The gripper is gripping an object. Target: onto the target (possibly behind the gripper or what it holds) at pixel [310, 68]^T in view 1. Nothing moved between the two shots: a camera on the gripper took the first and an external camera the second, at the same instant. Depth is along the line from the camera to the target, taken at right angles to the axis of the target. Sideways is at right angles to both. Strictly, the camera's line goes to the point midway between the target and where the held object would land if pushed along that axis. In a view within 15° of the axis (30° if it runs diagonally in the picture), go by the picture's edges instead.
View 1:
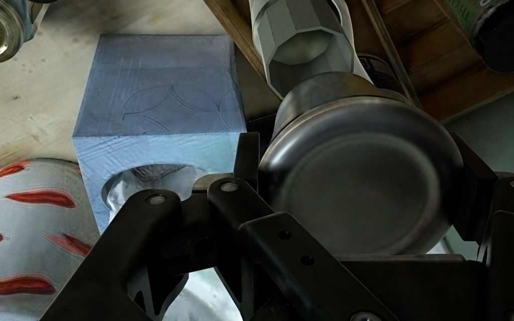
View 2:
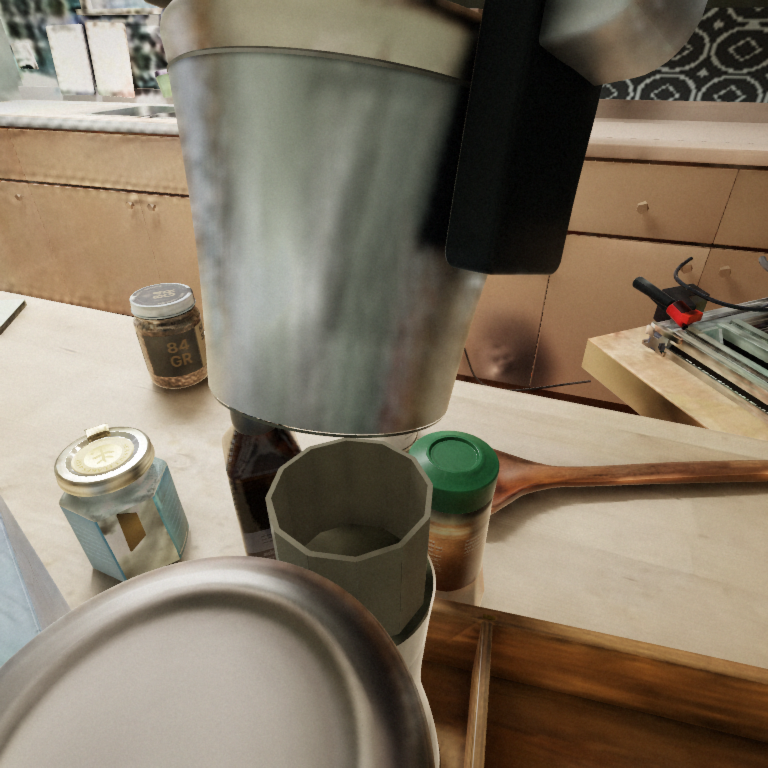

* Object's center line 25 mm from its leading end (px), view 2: (344, 268)
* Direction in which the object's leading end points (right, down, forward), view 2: [-0.13, 0.95, 0.29]
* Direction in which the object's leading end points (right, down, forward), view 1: [0.01, -0.45, 0.90]
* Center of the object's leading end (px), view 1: (331, 126)
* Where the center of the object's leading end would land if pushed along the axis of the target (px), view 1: (314, 79)
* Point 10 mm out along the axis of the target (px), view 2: (348, 462)
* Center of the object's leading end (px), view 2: (330, 390)
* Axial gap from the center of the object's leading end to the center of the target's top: 36 mm
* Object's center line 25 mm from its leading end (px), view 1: (341, 151)

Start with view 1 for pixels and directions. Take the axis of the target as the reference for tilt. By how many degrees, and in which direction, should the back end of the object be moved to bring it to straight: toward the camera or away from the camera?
18°, away from the camera

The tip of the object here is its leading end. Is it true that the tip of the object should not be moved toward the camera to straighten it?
No
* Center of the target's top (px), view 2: (350, 491)
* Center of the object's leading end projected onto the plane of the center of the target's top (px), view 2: (339, 510)

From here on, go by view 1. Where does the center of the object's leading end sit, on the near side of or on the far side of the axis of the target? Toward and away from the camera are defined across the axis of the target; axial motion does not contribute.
Far side

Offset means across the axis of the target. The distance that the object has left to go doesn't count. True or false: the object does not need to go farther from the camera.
True

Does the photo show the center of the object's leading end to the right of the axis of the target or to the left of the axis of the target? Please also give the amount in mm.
0 mm
